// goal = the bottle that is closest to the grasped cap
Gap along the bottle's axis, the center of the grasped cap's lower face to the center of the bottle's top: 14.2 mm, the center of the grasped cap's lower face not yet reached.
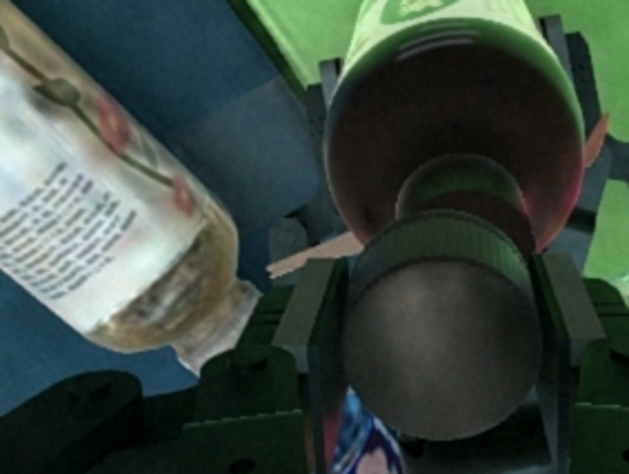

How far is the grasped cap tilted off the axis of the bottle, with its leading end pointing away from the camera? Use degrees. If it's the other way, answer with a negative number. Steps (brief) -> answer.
Leading end at [440, 294]
20 mm back along its center line: [441, 346]
If it were straight, that would be at [442, 356]
The difference has a component of 9.5 px closer to the camera
At about 5.41 px/mm, that's 9.5 / 5.41 = 1.8 mm
Its back end leans asin(1.8 / 20) = 5° that way, so its leading end points farther from the camera
So: 5
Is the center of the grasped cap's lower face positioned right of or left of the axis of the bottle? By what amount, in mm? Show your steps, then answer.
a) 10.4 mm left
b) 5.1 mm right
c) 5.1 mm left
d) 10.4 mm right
Leading end at [440, 294], bottle at [465, 255]
Gap along the axis ≈ 14.2 mm
Pushed straight on, it lands at [438, 258]
Its miss has a component of 26.4 px left
Scale that way ≈ 5.13 px/mm
Offset = 26.4 / 5.13 = 5.1 mm
So: c
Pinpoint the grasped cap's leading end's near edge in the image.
[433, 207]
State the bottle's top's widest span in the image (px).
142 px
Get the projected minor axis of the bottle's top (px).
127 px
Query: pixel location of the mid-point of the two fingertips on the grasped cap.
[440, 320]
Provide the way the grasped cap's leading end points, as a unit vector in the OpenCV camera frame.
[-0.01, -0.28, 0.96]
